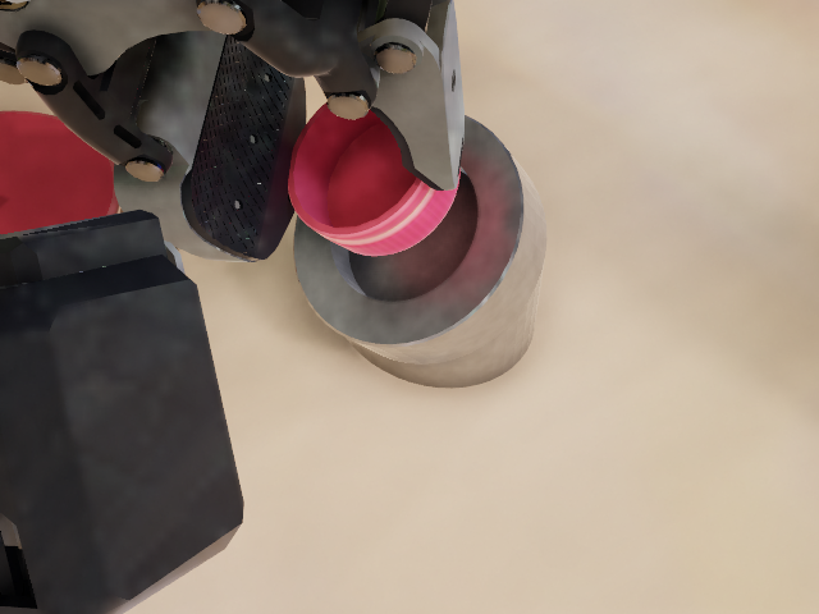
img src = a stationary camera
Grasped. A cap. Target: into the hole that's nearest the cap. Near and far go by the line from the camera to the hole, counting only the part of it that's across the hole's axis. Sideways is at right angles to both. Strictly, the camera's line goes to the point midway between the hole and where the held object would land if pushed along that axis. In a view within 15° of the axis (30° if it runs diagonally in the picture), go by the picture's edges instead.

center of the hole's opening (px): x=401, y=223
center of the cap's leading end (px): x=393, y=186
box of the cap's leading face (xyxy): [327, 117, 462, 258]
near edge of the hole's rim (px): x=455, y=270
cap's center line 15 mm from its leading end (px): x=363, y=160
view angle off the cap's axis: 39°
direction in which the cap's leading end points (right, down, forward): [0.46, 0.31, 0.83]
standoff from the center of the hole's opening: 6.4 mm
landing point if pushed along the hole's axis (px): x=403, y=195
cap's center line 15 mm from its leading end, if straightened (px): x=366, y=162
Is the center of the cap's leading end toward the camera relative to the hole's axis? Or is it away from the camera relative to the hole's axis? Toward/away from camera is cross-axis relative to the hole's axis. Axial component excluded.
away
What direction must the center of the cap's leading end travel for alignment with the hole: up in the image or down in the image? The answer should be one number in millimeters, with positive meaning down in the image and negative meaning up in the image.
+5.8
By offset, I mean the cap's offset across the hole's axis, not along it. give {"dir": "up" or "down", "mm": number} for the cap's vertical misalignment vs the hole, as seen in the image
{"dir": "up", "mm": 5.8}
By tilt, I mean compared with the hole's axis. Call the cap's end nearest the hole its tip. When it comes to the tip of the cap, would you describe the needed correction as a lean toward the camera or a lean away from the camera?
Away
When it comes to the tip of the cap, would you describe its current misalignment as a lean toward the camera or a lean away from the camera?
Toward
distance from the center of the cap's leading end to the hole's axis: 7.7 mm
